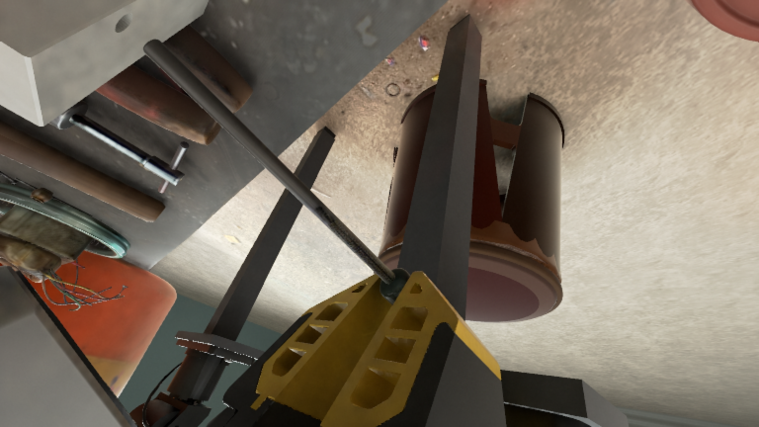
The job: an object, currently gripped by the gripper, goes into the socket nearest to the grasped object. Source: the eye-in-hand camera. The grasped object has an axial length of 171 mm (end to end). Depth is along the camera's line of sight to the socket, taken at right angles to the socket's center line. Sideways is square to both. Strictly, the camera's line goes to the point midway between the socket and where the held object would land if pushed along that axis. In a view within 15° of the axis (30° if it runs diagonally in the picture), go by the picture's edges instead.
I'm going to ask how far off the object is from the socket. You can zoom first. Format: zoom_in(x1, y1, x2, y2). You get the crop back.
zoom_in(60, 0, 240, 180)
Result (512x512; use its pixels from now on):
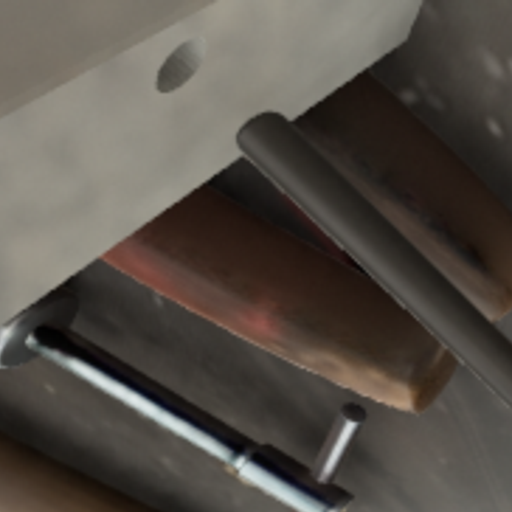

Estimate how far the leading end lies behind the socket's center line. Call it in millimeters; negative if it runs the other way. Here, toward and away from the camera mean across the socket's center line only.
-4

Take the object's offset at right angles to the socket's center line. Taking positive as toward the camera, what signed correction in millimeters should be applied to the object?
-4 mm

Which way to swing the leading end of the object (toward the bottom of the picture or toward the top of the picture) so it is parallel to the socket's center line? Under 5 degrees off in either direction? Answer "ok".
down

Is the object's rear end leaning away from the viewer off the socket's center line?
no

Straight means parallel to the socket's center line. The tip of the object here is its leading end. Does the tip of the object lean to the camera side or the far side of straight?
It leans to the far side, by 6.1°.

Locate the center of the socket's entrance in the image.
x=181, y=65

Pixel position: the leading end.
x=255, y=126

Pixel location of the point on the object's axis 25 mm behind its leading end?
x=482, y=353

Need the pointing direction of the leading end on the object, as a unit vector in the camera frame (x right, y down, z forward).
[-0.59, -0.69, -0.42]

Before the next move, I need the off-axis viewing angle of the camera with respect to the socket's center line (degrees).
72.6 degrees

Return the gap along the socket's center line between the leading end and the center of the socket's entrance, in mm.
7 mm

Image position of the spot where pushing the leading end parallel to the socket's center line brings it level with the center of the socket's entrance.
x=164, y=53

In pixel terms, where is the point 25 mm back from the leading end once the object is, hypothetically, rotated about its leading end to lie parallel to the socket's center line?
x=508, y=329

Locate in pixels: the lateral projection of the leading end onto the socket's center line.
x=267, y=134
